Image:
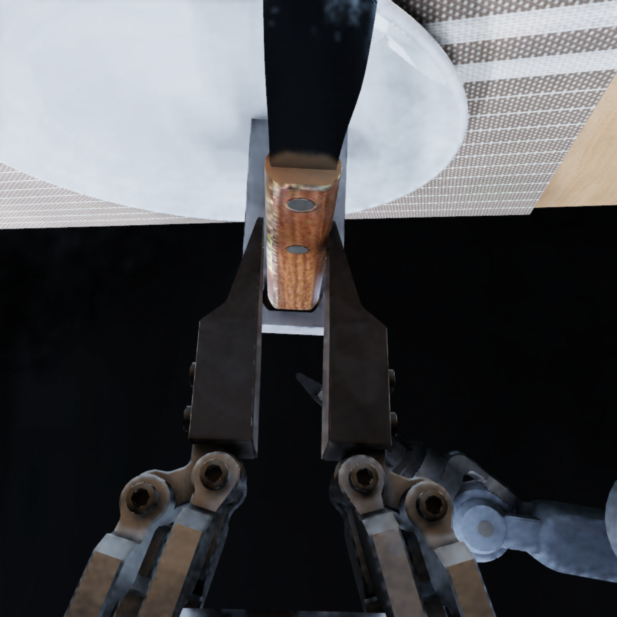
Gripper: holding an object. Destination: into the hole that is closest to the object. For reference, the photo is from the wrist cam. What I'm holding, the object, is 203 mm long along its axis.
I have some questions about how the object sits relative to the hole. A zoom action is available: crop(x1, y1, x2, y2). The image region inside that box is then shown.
crop(210, 190, 360, 340)
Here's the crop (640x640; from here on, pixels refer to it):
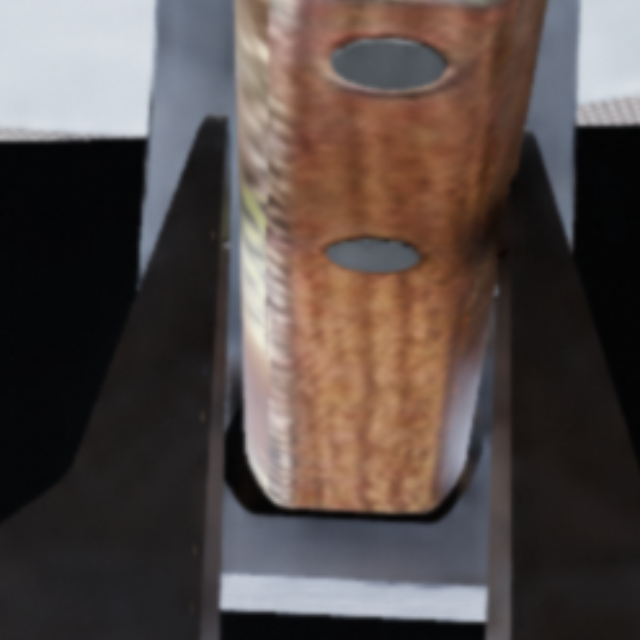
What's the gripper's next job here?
Tilt the object's back end 7° down in the image, pivoting on its leading end. Shift the object 2.7 mm up in the image. Then slide it straight in.
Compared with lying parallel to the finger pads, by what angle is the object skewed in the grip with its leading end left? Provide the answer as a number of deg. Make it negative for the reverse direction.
1
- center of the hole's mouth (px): (347, 424)
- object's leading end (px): (355, 450)
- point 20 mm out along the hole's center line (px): (355, 383)
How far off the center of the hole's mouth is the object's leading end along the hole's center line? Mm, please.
Unclear when looking along the axis: probably 0 to 13 mm. A side view would help.
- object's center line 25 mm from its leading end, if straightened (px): (367, 400)
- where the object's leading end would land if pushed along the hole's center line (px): (354, 454)
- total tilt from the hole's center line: 7°
